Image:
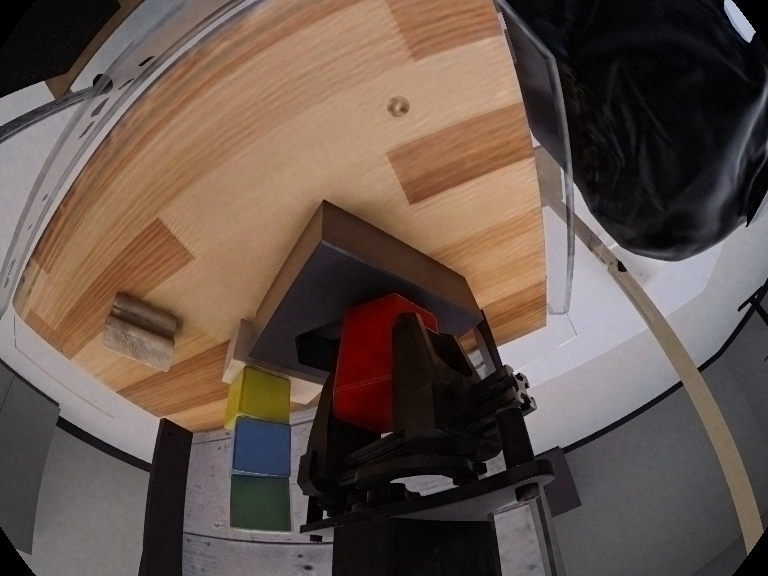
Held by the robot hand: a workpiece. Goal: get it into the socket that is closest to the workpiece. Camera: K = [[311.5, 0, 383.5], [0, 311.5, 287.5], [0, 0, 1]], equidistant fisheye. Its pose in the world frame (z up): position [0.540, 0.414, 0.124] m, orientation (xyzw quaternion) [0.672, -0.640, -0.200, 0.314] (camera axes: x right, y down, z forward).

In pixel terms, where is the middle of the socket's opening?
(335, 350)

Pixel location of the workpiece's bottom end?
(388, 330)

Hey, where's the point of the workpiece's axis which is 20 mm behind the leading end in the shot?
(388, 366)

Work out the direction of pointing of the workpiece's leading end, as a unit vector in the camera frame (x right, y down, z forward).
[0.01, -0.61, 0.79]

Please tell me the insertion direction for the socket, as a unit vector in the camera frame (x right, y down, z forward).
[-0.13, -0.68, 0.72]

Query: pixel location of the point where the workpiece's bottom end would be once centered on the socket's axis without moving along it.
(336, 361)

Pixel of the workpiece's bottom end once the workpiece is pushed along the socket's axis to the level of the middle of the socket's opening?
(386, 318)

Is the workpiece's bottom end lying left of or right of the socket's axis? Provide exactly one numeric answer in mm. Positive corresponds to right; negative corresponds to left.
25

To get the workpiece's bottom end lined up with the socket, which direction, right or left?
Left

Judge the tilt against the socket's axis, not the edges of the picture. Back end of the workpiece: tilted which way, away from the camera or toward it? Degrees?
Toward the camera, 5°

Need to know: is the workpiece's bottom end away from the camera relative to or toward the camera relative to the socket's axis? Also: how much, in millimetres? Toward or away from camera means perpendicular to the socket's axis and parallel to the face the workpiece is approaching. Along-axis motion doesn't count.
20 mm toward

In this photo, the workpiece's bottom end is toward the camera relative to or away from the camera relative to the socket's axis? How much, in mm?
20 mm toward

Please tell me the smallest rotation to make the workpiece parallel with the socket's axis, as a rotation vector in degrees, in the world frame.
[9, -5, 0]

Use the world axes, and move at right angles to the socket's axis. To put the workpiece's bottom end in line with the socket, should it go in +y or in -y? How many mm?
23 mm +y

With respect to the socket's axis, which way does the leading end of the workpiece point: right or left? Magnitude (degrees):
8 degrees right

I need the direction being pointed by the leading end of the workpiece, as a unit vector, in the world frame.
[-0.08, -0.15, -0.99]

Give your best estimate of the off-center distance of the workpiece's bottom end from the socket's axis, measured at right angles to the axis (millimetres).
32
